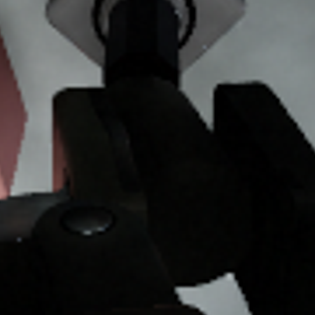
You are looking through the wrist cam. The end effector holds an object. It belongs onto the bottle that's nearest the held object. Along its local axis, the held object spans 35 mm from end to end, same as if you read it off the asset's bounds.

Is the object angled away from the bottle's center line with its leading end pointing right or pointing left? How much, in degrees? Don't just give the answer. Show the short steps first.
Leading end at [139, 130]
30 mm back along its center line: [180, 210]
If it were straight, that would be at [135, 232]
The difference has a component of 44.2 px right
At about 8.27 px/mm, that's 44.2 / 8.27 = 5.3 mm
Its back end leans asin(5.3 / 30) = 10° that way, so its leading end points left
Final answer: 10° left
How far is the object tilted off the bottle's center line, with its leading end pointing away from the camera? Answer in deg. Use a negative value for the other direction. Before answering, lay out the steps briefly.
Leading end at [139, 130]
30 mm back along its center line: [180, 210]
If it were straight, that would be at [135, 232]
The difference has a component of 22.1 px towards the camera
At about 7.04 px/mm, that's 22.1 / 7.04 = 3.1 mm
Its back end leans asin(3.1 / 30) = 6° that way, so its leading end points away from the camera
Final answer: 6
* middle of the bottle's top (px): [141, 87]
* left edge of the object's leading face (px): [81, 131]
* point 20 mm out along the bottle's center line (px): [139, 143]
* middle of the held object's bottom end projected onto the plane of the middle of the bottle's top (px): [140, 87]
